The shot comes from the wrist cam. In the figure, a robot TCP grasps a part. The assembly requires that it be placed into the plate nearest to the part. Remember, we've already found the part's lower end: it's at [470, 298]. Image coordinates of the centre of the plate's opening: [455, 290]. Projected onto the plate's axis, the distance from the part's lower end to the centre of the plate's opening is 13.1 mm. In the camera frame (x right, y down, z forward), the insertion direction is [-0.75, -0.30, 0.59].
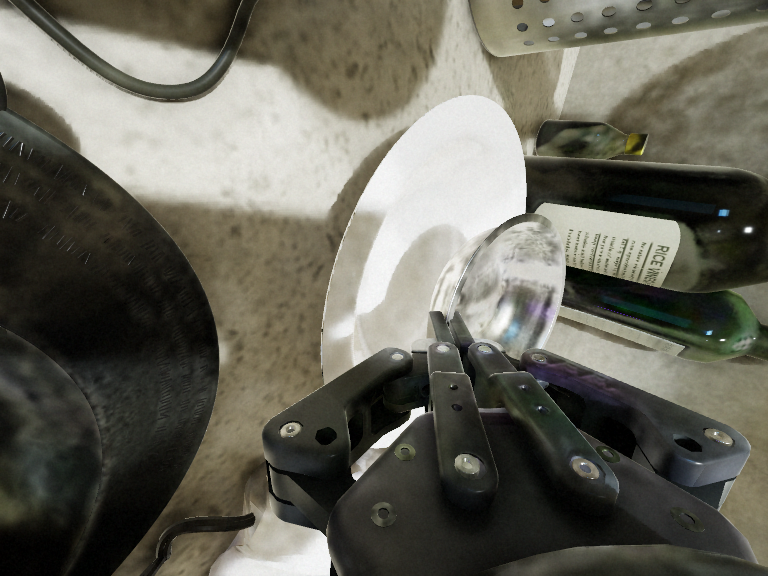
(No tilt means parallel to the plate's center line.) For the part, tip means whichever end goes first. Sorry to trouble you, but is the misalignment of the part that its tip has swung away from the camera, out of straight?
Yes
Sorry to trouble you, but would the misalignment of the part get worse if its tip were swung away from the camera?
Yes
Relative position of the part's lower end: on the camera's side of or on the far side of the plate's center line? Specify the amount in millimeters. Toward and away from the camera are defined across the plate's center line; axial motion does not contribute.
camera's side, 1.8 mm
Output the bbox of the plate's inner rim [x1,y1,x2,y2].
[348, 128, 517, 425]
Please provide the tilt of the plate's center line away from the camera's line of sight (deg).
65°
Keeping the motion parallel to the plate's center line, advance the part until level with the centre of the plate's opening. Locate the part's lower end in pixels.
[453, 292]
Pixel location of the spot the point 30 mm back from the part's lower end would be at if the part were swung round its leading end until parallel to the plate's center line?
[515, 314]
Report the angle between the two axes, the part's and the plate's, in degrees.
14°
